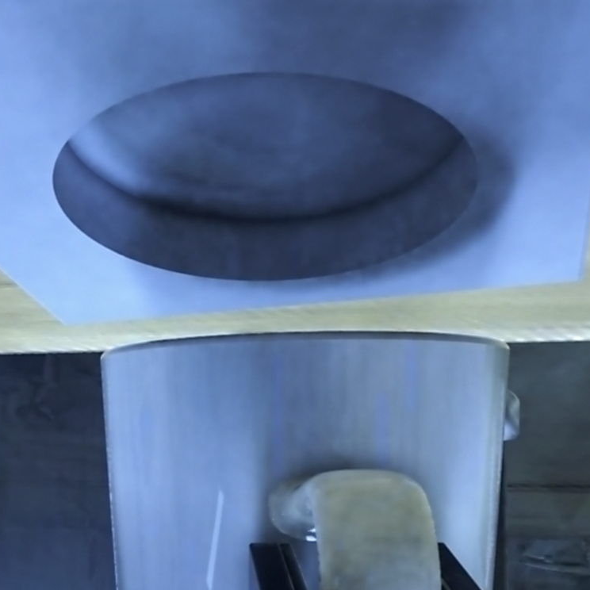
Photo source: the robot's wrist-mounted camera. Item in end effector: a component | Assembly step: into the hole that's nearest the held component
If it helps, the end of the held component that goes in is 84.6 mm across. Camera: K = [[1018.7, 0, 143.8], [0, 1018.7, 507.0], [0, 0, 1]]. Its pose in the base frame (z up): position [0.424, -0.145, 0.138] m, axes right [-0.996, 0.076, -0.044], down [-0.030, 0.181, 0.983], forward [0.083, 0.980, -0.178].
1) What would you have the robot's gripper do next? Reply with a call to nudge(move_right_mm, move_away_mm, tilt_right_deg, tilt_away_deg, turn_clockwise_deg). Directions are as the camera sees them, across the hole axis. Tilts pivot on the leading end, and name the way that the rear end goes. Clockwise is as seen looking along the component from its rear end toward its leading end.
nudge(-8.7, -13.2, -1, -14, 0)

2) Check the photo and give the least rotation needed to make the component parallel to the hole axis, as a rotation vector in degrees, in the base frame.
[14, 2, 0]

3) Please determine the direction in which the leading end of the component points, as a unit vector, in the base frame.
[0.04, -0.25, -0.97]

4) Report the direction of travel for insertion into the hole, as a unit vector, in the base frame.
[0.00, 0.00, -1.00]

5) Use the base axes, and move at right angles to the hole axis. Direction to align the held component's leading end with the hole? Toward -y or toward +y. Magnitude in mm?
-y, 12.8 mm

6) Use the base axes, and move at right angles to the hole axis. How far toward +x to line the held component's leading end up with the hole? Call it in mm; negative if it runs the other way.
9.3

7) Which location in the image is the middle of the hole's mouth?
[260, 197]

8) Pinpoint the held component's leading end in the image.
[299, 350]

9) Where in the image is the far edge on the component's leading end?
[294, 364]

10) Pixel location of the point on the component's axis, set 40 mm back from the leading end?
[299, 539]

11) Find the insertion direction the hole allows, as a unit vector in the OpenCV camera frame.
[0.04, -0.98, 0.18]

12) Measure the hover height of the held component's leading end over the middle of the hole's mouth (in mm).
28.1 mm

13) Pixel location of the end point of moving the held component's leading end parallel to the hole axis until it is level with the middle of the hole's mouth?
[301, 226]
